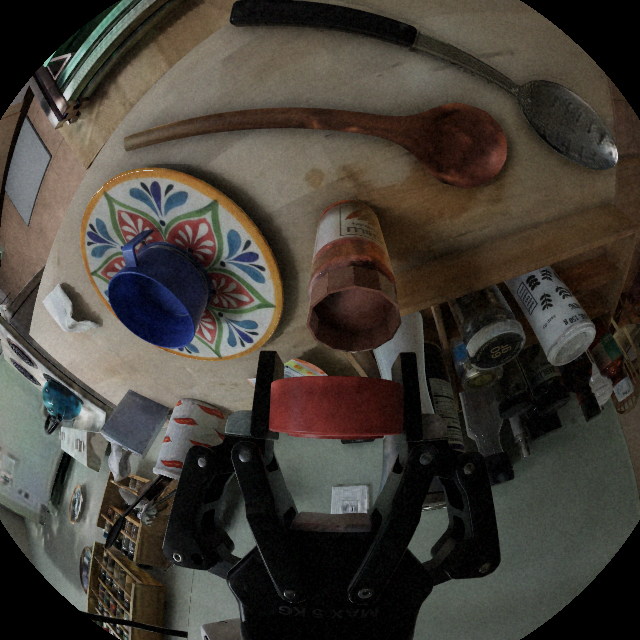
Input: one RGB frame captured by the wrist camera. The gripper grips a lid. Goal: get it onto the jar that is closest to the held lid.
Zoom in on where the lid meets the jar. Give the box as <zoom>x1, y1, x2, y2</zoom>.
<zoom>230, 210, 510, 490</zoom>
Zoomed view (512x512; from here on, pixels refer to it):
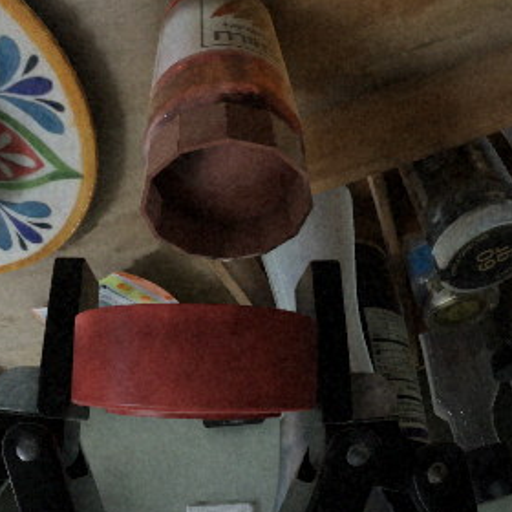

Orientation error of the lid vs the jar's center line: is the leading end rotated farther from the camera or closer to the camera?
Closer

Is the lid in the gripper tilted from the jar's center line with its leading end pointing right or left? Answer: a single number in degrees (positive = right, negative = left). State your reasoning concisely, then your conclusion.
Leading end at [196, 327]
20 mm back along its center line: [193, 413]
If it were straight, that would be at [194, 408]
The difference has a component of 1.9 px left
At about 4.59 px/mm, that's 1.9 / 4.59 = 0.4 mm
Its rear end leans asin(0.4 / 20) = 1° that way, so its leading end points right
Answer: 1

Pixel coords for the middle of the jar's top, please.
[226, 208]

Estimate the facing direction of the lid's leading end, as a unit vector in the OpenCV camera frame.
[0.04, -0.91, 0.41]

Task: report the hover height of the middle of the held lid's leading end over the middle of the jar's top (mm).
38.5

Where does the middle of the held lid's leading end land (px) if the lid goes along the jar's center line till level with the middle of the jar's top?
[198, 207]
